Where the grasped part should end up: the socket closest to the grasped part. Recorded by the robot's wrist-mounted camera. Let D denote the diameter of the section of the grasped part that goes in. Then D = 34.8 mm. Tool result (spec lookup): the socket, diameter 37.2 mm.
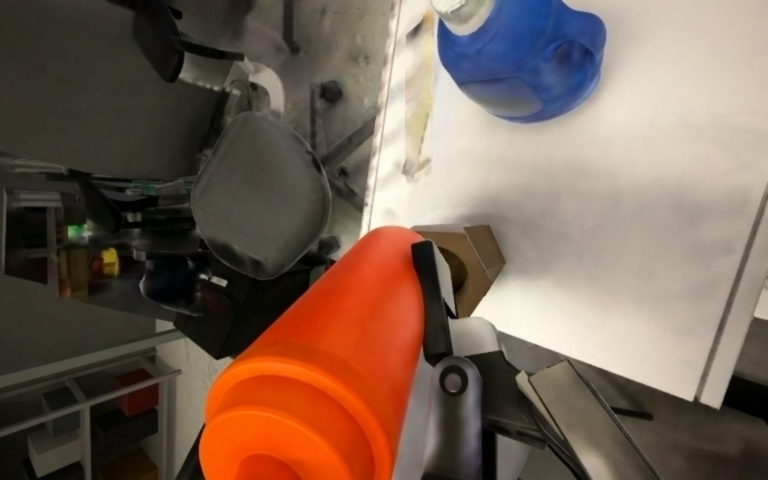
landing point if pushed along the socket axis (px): [410, 249]
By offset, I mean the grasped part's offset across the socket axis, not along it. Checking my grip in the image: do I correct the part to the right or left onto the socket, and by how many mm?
Right, 12.3 mm
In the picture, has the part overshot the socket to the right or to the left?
It has overshot to the left.
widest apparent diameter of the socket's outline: 72 px
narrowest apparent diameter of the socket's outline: 68 px
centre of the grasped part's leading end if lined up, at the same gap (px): [424, 308]
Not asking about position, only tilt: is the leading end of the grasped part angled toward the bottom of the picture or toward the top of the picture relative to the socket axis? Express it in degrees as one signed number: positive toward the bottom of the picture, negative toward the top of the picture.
-10
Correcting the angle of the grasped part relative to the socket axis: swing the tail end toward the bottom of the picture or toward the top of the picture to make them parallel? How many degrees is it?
10° up
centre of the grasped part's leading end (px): [394, 266]
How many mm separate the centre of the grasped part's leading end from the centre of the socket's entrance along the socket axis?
Can't tell exactly when looking along the axis: roughly 33 to 53 mm. A look from the side would help.
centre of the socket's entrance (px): [433, 281]
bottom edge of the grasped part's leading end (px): [395, 306]
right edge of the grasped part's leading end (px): [438, 268]
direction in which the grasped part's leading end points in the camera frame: [0.23, -0.28, 0.93]
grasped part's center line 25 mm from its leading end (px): [379, 293]
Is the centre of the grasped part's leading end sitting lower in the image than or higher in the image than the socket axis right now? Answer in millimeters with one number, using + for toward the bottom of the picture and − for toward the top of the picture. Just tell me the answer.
-16.3
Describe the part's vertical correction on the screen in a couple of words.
Move it down
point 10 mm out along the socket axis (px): [431, 285]
